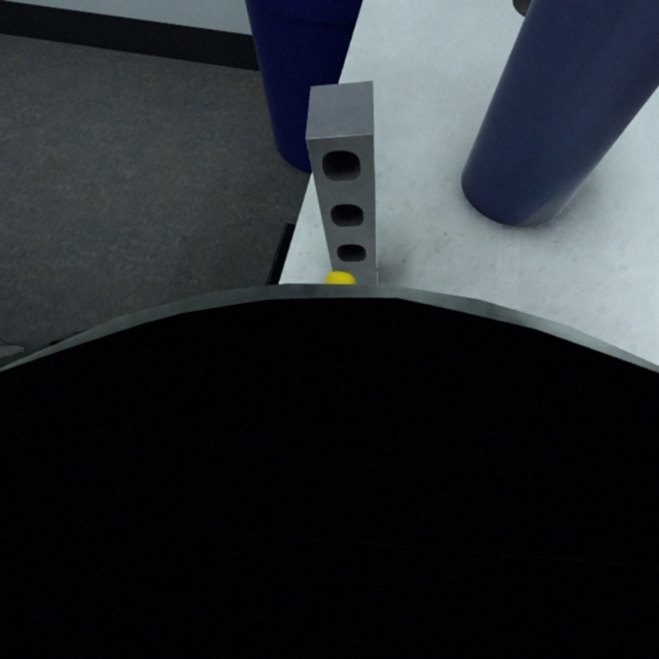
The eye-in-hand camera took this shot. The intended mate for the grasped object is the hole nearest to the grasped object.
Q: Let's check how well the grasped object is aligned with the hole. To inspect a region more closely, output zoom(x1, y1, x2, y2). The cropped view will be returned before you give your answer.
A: zoom(250, 170, 400, 320)
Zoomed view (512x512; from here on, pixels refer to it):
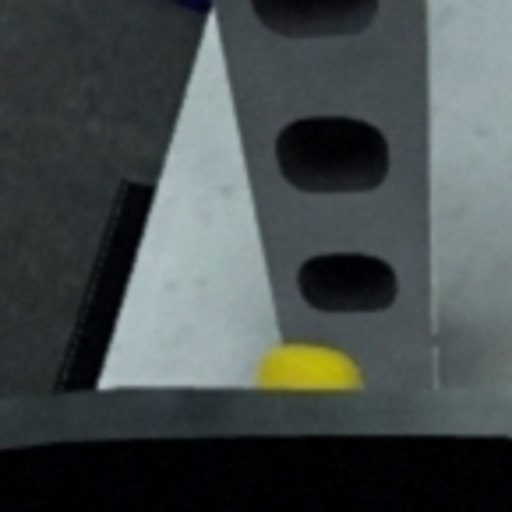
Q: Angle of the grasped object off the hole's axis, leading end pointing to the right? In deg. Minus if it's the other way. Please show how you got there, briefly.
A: Leading end at (313,362)
10 mm back along its center line: (305,434)
If it were straight, that would be at (310,432)
The difference has a component of 4.6 px to the left
At about 8.39 px/mm, that's 4.6 / 8.39 = 0.5 mm
Its back end leans asin(0.5 / 10) = 3° that way, so its leading end points to the right
Final answer: 3
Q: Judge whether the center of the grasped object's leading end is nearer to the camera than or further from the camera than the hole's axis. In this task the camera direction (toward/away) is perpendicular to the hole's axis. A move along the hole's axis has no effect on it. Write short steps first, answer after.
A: Leading end at (313,362), hole at (332,157)
Gap along the axis ≈ 29.7 mm
Pushed straight in, it lands at (320,174)
Its miss has a component of 17.2 px further from the camera
Scale that way ≈ 5.27 px/mm
Offset = 17.2 / 5.27 = 3.3 mm
Final answer: Further
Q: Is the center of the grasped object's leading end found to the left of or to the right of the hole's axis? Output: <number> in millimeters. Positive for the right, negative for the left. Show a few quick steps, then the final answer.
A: Leading end at (313,362), hole at (332,157)
Gap along the axis ≈ 29.7 mm
Pushed straight in, it lands at (320,174)
Its miss has a component of 11.4 px to the left
Scale that way ≈ 7.65 px/mm
Offset = 11.4 / 7.65 = 1.5 mm
Final answer: -1.5
